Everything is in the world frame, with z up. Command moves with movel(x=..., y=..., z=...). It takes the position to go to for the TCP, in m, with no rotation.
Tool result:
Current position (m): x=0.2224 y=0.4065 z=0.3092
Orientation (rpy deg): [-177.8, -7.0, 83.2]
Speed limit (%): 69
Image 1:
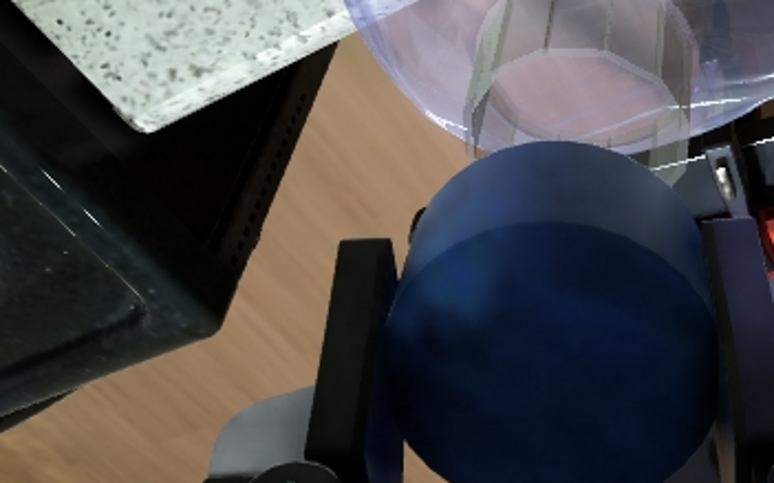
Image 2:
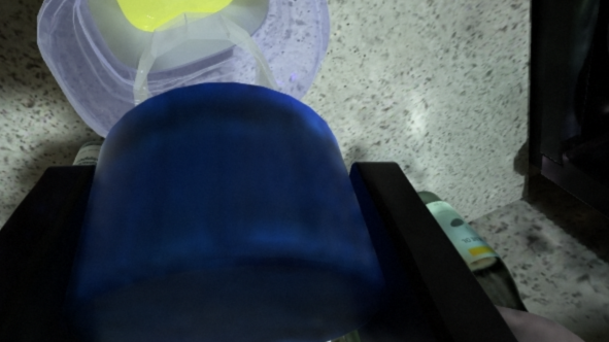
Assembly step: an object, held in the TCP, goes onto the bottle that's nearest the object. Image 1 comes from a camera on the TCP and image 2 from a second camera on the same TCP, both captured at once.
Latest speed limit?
69%
